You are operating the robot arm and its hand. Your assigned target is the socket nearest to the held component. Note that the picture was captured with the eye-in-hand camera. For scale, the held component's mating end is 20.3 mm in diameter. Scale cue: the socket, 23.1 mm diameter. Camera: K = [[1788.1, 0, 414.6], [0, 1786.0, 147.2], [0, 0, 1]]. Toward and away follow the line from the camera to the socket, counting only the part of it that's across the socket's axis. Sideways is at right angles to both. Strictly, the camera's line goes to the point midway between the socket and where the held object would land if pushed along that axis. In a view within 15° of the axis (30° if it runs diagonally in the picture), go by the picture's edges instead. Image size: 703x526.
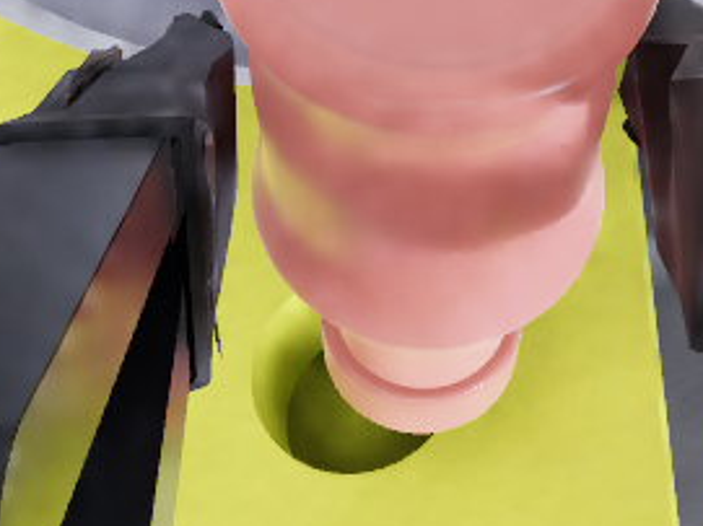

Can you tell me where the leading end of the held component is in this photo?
[420, 346]

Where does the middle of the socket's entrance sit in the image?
[354, 370]

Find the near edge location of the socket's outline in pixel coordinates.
[400, 460]

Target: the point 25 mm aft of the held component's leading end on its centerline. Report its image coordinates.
[424, 239]

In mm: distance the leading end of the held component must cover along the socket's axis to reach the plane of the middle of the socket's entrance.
7.0 mm

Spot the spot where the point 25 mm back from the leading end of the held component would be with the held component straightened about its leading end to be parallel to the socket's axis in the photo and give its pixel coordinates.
[380, 259]

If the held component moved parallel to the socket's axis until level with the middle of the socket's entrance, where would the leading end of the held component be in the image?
[430, 367]

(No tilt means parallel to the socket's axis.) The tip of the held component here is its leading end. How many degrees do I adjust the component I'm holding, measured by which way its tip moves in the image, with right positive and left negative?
11°

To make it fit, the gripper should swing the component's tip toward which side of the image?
Right

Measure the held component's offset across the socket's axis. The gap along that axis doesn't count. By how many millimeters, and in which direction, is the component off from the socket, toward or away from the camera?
3.8 mm toward the camera
